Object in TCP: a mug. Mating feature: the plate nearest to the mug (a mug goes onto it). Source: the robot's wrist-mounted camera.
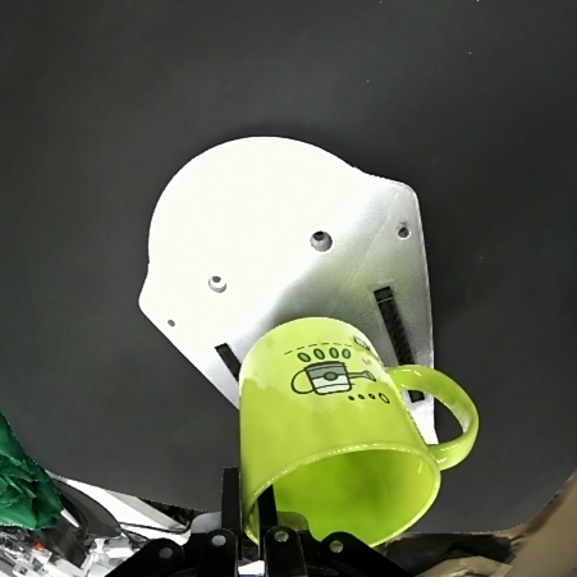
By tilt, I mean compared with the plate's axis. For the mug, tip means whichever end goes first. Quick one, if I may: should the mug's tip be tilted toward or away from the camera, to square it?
Toward

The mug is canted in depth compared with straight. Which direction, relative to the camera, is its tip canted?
Away from the camera

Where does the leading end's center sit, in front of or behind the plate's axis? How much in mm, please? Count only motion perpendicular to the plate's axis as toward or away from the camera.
In front, 1.5 mm

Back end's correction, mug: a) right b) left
b

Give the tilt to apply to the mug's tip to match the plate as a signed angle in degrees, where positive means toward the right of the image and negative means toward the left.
+13°

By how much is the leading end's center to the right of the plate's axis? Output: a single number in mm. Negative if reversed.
-1.1

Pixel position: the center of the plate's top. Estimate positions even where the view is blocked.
(312, 351)

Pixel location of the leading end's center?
(309, 377)

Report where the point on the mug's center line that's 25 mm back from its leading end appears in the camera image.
(316, 404)

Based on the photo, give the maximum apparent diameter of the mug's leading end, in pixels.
137 px

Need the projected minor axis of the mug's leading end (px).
107 px

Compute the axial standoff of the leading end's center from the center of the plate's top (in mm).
27.8 mm

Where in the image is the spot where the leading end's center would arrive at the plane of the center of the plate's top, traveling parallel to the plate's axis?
(311, 349)

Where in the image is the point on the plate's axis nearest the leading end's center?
(310, 379)

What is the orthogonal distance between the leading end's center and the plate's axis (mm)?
1.9 mm
